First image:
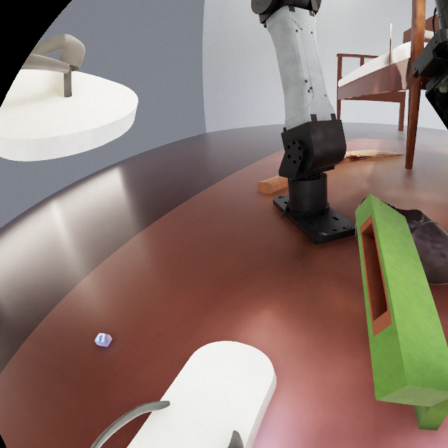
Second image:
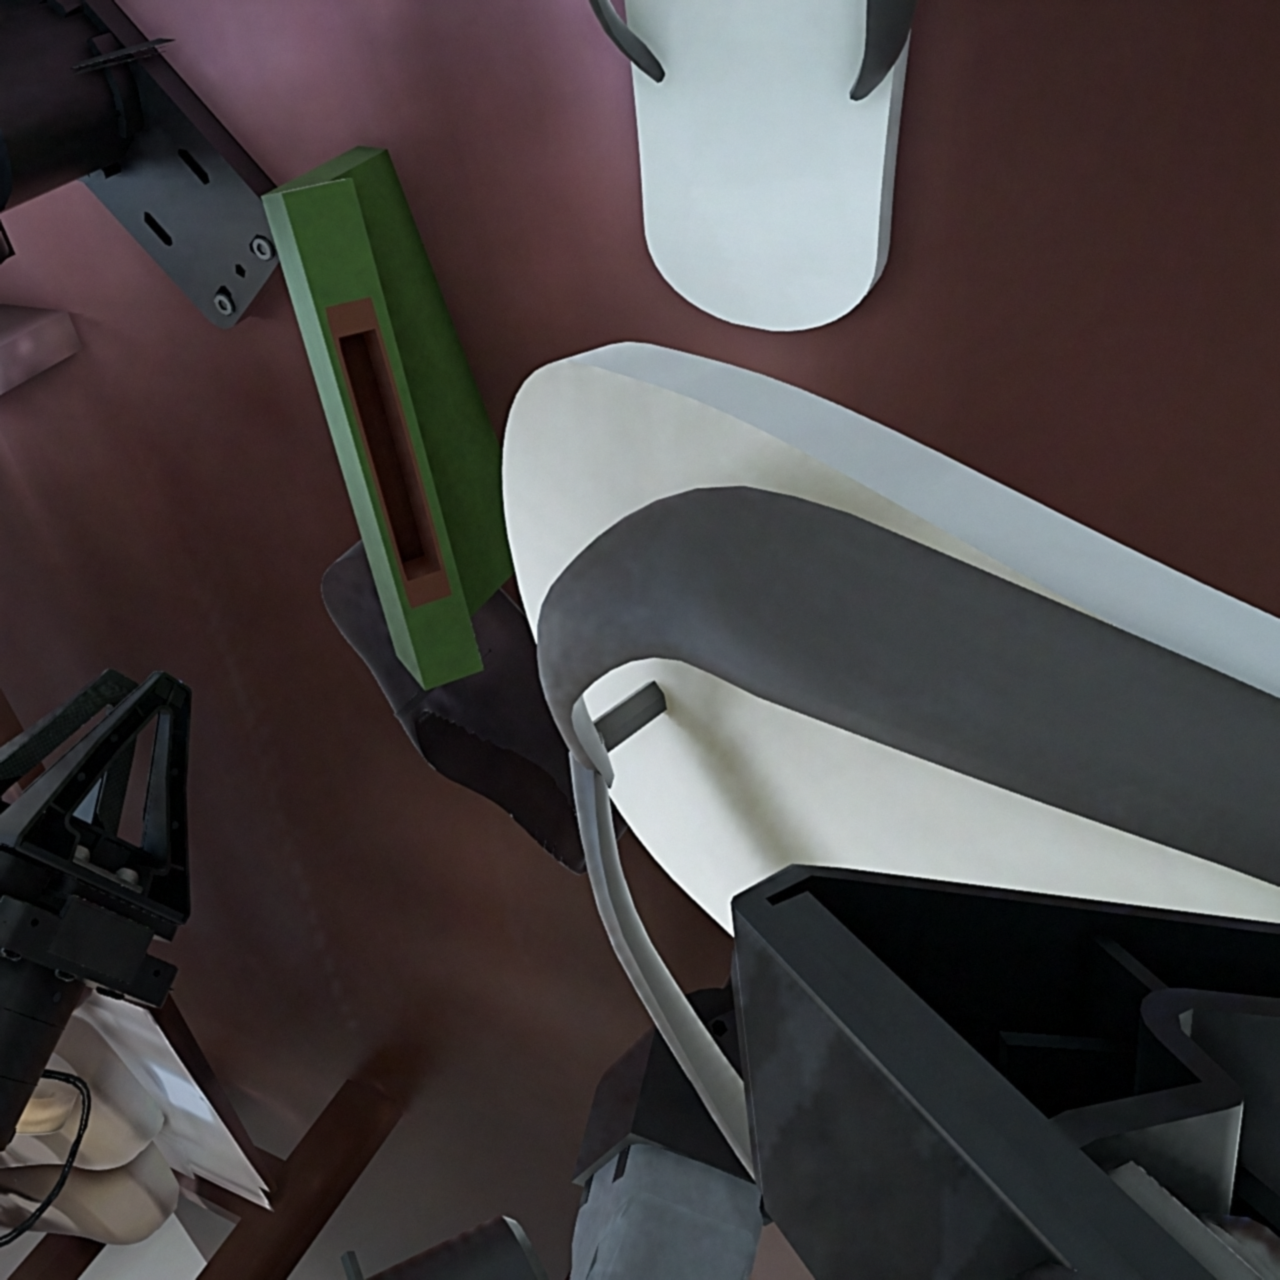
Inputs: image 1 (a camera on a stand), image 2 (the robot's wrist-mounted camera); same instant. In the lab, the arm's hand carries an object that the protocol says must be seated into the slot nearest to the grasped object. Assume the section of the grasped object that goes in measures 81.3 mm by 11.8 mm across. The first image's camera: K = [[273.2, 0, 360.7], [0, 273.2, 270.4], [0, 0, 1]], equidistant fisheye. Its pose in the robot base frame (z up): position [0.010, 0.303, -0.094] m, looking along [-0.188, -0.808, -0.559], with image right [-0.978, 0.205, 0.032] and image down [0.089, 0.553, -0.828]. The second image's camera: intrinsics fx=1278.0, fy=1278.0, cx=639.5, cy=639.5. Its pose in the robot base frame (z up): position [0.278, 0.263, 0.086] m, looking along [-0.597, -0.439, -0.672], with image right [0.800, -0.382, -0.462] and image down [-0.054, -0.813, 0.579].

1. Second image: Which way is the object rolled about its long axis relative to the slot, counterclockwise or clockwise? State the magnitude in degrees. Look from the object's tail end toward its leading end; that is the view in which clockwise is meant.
0.6° counterclockwise

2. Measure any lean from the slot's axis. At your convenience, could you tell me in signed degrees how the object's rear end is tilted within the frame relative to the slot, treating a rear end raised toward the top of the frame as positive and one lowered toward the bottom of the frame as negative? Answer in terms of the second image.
-3.5°

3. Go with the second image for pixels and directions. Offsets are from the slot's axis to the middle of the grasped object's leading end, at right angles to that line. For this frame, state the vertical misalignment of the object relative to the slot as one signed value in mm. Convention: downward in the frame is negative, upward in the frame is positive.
+7.7 mm

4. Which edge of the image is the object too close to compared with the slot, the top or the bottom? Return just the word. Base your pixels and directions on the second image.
top

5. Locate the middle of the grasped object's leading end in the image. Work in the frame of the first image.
(114, 130)

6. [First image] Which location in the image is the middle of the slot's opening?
(372, 264)

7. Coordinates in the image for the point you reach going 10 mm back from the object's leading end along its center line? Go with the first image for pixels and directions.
(102, 125)

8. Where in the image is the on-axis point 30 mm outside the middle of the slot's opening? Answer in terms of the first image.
(333, 244)

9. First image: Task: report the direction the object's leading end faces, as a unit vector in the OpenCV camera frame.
[0.85, 0.39, 0.35]

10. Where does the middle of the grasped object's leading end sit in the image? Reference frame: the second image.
(539, 560)

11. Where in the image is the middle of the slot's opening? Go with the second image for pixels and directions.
(392, 458)

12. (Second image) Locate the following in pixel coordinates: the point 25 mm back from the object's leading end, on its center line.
(598, 596)

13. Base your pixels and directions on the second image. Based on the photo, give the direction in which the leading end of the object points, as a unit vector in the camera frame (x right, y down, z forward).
[-0.51, -0.32, 0.80]

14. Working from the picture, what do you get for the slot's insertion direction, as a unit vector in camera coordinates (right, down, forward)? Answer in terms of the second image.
[-0.40, -0.28, 0.87]

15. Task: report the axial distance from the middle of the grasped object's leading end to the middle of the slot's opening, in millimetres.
173.4

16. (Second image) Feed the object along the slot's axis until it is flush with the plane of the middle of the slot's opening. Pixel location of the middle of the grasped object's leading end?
(357, 437)

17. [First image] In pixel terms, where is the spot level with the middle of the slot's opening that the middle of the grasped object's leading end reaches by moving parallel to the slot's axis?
(383, 266)

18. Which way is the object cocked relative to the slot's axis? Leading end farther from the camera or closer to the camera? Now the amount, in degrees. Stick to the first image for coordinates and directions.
7.2° closer

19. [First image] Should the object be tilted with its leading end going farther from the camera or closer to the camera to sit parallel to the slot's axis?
farther
